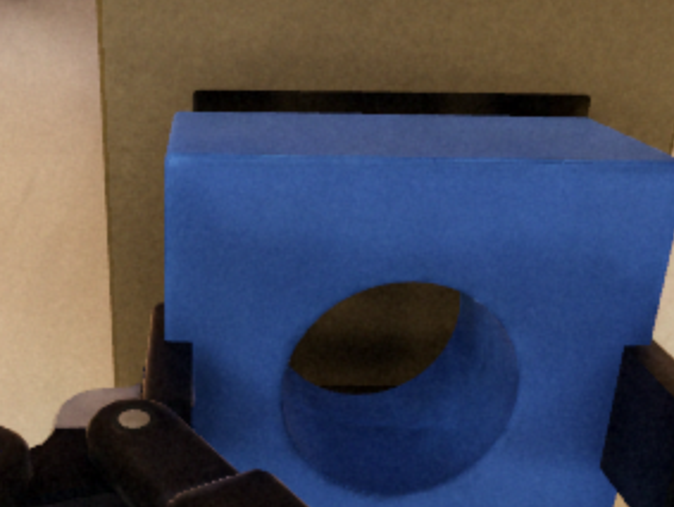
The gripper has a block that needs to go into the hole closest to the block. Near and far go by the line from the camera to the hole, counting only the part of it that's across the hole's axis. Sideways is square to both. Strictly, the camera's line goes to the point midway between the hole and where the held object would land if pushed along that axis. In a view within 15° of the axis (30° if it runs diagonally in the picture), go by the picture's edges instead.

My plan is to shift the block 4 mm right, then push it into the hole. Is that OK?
No. Tilt the block's rear end 3° left and 2° away from the camera, pivoting on its leading end. Then make that move, and slide it straight in.
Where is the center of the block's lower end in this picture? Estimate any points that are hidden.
[365, 309]
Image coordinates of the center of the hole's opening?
[374, 276]
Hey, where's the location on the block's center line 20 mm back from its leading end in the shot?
[384, 351]
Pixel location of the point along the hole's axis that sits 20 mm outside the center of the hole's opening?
[389, 317]
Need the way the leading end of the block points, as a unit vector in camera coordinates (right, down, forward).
[-0.02, -0.40, 0.92]
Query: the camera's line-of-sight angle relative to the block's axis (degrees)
24
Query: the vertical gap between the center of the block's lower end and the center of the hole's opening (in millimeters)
14
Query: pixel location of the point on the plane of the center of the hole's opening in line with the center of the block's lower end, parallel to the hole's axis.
[356, 281]
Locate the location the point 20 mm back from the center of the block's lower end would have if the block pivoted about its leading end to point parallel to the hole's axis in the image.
[380, 356]
